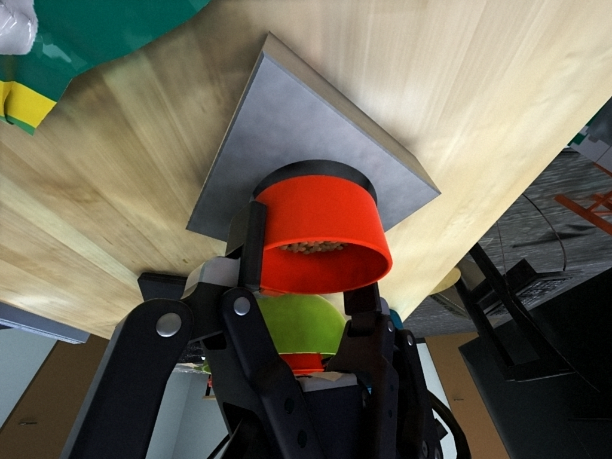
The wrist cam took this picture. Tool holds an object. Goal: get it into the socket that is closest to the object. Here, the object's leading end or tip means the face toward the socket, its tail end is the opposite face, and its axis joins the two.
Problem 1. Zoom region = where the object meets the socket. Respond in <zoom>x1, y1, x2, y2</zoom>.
<zoom>170, 60, 450, 340</zoom>
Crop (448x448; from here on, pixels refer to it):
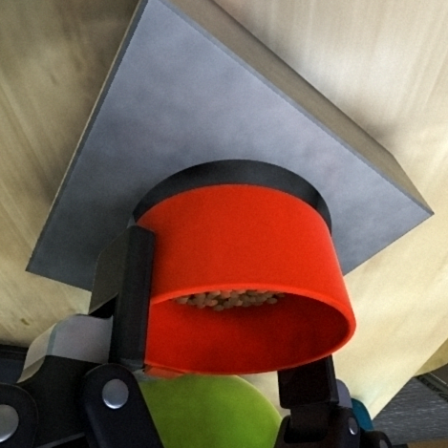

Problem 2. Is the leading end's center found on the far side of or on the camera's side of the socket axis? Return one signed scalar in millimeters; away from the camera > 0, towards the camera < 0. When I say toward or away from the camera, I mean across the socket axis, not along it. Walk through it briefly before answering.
Leading end at (228,255), socket at (229,249)
Gap along the axis ≈ 7.6 mm
Pushed straight in, it lands at (227,241)
Its miss has a component of 8.4 px towards the camera
Scale that way ≈ 1.82 px/mm
Offset = 8.4 / 1.82 = 4.6 mm
Answer: -4.6

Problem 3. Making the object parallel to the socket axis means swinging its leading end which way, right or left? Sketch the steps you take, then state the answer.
Leading end at (228,255)
30 mm back along its center line: (232,333)
If it were straight, that would be at (235,326)
The difference has a component of 4.5 px left
At about 3.18 px/mm, that's 4.5 / 3.18 = 1.4 mm
Its tail end leans asin(1.4 / 30) = 3° that way, so its leading end points right
Answer: left

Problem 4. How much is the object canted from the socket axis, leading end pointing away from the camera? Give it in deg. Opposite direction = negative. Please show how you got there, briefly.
Leading end at (228,255)
30 mm back along its center line: (232,333)
If it were straight, that would be at (235,326)
The difference has a component of 7.2 px away from the camera
At about 1.64 px/mm, that's 7.2 / 1.64 = 4.4 mm
Its tail end leans asin(4.4 / 30) = 8° that way, so its leading end points towards the camera
Answer: -8

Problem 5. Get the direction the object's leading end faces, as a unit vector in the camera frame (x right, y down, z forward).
[-0.02, -0.85, 0.53]

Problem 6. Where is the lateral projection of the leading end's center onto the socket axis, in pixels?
(231,263)
